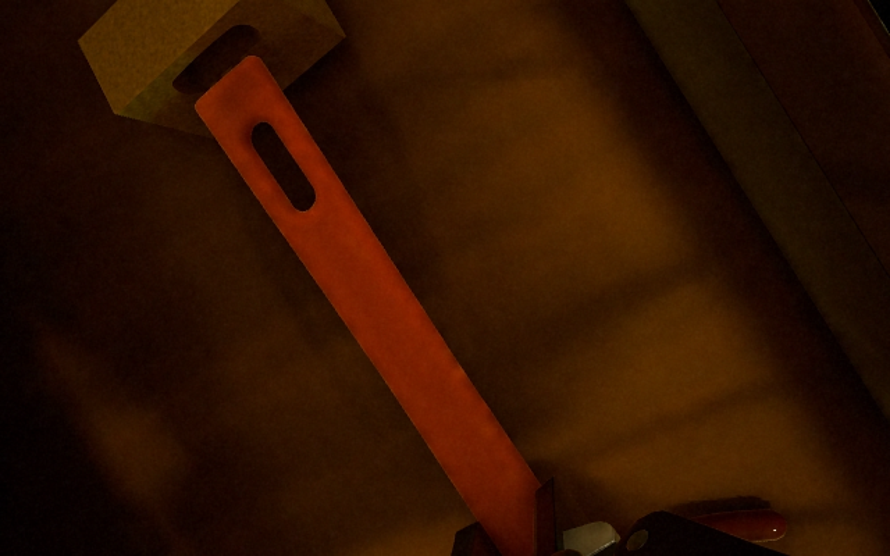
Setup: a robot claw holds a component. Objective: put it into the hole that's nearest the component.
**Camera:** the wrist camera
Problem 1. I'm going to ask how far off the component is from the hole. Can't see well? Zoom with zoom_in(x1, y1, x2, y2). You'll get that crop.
zoom_in(0, 0, 510, 510)
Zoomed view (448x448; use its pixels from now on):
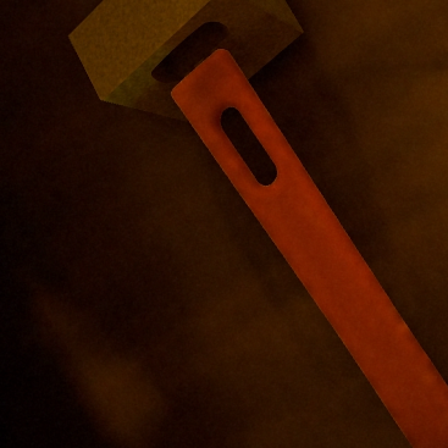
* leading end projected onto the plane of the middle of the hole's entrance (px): (181, 41)

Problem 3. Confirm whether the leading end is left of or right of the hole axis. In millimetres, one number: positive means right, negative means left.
-0.6
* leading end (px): (196, 69)
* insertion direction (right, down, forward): [-0.49, -0.85, 0.20]

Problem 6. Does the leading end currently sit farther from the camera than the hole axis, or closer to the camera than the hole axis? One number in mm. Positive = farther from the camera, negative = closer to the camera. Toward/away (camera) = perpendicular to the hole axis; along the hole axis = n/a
-7.1

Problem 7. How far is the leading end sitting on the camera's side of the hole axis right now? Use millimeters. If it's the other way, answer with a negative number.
+7.1
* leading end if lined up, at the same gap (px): (204, 79)
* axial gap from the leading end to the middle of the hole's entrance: 10.3 mm
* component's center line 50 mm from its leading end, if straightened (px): (273, 211)
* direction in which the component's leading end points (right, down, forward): [-0.55, -0.83, 0.01]

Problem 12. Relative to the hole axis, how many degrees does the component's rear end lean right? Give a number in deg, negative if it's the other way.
+5

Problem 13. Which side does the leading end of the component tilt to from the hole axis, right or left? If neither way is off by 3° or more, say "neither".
left
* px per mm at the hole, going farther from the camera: 1.9

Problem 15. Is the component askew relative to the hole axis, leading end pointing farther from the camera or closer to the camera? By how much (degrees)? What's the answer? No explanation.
closer, 10°

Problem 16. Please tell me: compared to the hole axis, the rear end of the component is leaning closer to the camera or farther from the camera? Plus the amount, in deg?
farther, 10°
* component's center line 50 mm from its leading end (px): (289, 210)
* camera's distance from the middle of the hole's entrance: 22.1 cm
